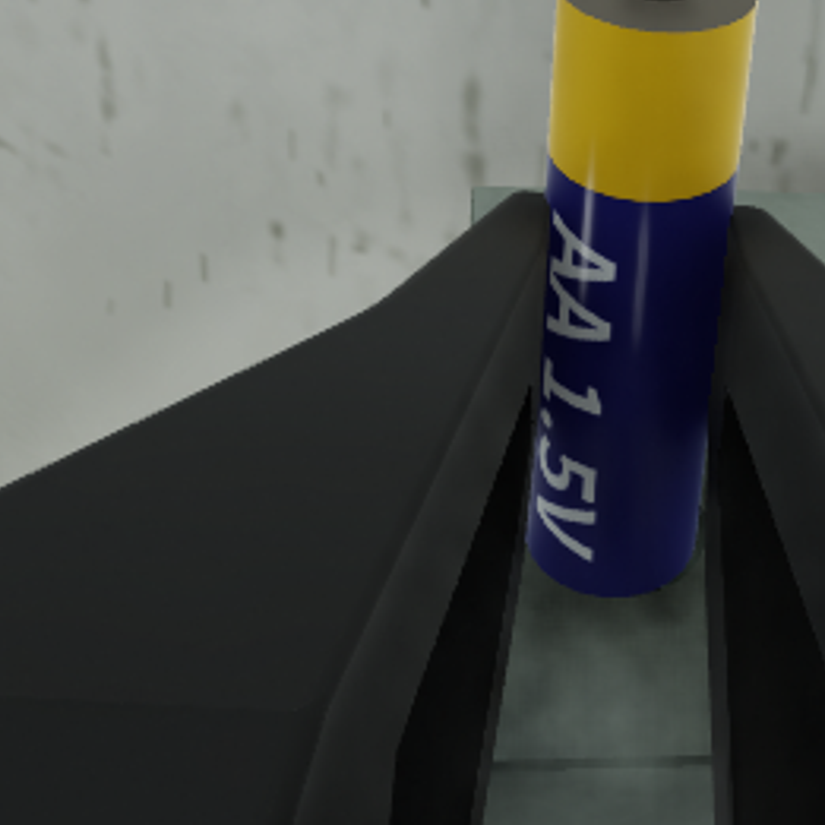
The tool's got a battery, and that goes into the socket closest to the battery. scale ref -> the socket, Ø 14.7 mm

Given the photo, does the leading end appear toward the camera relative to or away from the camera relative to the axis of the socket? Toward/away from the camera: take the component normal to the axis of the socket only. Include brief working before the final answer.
Leading end at [610, 534], socket at [618, 524]
Gap along the axis ≈ 4.1 mm
Pushed straight in, it lands at [607, 570]
Its miss has a component of 46.9 px toward the camera
Scale that way ≈ 9.71 px/mm
Offset = 46.9 / 9.71 = 4.8 mm
=> Toward
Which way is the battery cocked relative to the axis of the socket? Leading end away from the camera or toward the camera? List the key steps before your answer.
Leading end at [610, 534]
30 mm back along its center line: [638, 216]
If it were straight, that would be at [638, 234]
The difference has a component of 18.3 px away from the camera
At about 8.68 px/mm, that's 18.3 / 8.68 = 2.1 mm
Its back end leans asin(2.1 / 30) = 4° that way, so its leading end points toward the camera
=> Toward
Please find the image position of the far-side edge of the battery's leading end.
[616, 474]
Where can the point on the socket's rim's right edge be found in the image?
[707, 532]
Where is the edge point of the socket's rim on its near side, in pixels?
[612, 597]
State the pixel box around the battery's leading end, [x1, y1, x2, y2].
[525, 474, 695, 600]
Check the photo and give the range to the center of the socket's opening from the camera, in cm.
14.5 cm
